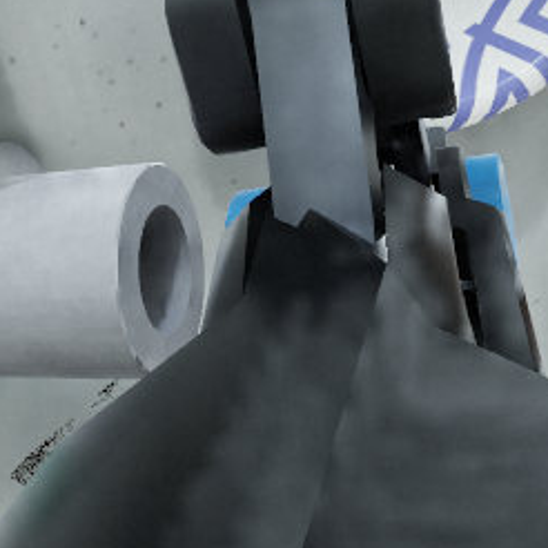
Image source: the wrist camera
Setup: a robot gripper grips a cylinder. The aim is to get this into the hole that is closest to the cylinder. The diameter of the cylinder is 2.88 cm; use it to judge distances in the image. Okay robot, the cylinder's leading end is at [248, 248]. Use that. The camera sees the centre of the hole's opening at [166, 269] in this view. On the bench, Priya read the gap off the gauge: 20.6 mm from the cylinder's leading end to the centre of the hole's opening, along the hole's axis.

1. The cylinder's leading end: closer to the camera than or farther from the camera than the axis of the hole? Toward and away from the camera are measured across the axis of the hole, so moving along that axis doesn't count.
Farther

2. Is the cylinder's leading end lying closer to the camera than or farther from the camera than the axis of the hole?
Farther

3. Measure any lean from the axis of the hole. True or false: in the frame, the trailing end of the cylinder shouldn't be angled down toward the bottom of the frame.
False

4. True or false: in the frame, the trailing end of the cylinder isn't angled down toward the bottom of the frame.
True

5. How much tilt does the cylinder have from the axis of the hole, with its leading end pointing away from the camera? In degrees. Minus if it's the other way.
5

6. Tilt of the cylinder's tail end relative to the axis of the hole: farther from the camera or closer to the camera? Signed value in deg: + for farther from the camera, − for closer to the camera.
-5

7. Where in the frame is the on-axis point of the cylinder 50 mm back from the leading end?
[459, 225]

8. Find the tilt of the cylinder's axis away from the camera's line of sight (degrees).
68°

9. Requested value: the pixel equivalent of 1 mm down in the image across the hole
4.0

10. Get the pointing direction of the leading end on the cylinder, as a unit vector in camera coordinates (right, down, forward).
[-0.90, 0.14, 0.42]

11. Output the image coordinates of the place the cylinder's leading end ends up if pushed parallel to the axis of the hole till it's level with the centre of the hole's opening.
[172, 252]

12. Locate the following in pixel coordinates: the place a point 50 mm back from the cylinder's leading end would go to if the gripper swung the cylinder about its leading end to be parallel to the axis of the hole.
[462, 238]

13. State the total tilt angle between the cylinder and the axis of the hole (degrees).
6°
